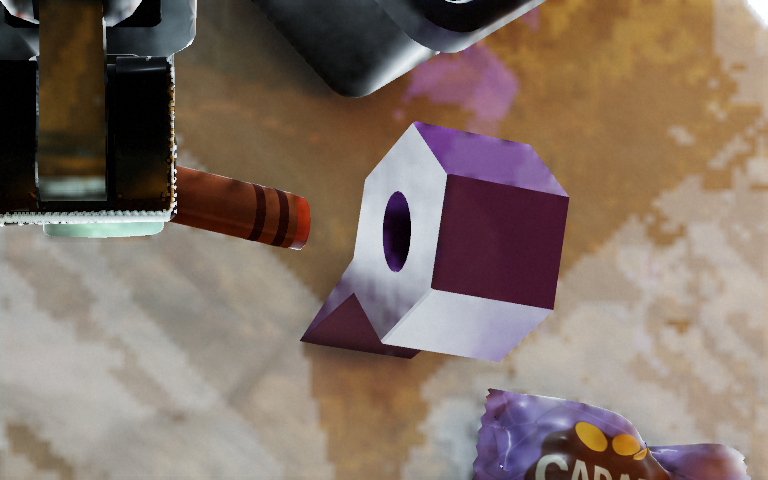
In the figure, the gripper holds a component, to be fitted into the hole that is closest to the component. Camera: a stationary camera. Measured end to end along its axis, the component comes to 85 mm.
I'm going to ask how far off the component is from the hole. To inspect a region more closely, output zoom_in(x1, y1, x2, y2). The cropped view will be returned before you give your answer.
zoom_in(50, 90, 430, 470)
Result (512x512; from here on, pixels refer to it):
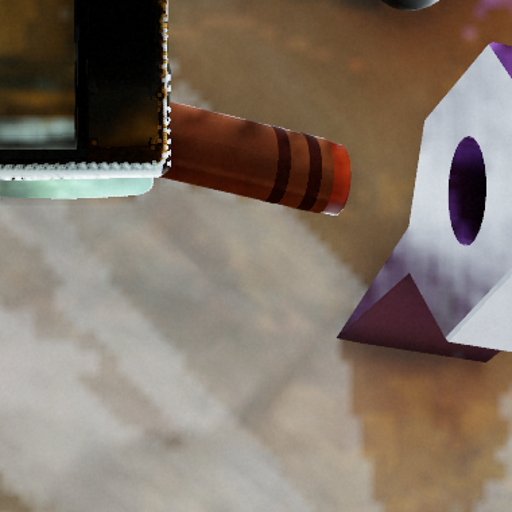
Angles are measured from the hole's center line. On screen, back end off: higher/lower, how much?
Higher, 2.9°
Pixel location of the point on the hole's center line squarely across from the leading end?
[348, 169]
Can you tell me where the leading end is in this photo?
[341, 180]
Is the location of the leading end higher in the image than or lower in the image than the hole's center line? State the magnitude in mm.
1.8 mm lower
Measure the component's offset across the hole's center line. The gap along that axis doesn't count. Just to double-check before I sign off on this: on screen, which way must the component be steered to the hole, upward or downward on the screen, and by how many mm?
Upward, 1.8 mm
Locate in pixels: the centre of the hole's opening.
[467, 190]
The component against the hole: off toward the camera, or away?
away
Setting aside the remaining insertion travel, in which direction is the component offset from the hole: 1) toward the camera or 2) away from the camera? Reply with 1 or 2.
2
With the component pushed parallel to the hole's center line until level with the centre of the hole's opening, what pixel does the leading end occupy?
[459, 201]
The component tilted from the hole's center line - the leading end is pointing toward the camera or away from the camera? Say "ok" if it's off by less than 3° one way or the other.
ok
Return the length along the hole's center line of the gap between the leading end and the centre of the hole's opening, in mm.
18.9
